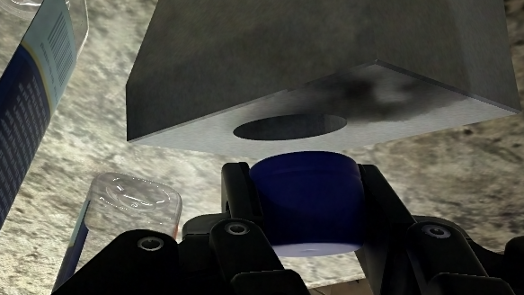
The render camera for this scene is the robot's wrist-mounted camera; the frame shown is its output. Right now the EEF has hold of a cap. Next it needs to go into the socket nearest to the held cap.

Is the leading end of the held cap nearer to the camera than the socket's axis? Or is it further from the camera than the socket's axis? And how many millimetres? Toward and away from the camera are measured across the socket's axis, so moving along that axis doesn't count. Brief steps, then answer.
Leading end at (301, 165), socket at (289, 128)
Gap along the axis ≈ 11.1 mm
Pushed straight in, it lands at (297, 127)
Its miss has a component of 0.5 px nearer to the camera
Scale that way ≈ 0.78 px/mm
Offset = 0.5 / 0.78 = 0.6 mm
So: Nearer, 0.6 mm
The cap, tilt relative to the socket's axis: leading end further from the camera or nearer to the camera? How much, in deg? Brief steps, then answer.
If it were straight, the cap would be seen about 81° from end-on
It's seen about 74° from end-on
Its back end leans 81 - 74 = 7° nearer to the camera, so its leading end points further from the camera
So: Further, 7 deg
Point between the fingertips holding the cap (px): (295, 195)
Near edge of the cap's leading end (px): (300, 149)
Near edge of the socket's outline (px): (287, 115)
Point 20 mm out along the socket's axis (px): (295, 198)
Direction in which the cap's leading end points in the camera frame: [-0.02, -0.93, 0.35]
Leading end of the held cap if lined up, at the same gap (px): (292, 166)
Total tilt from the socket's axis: 7 deg
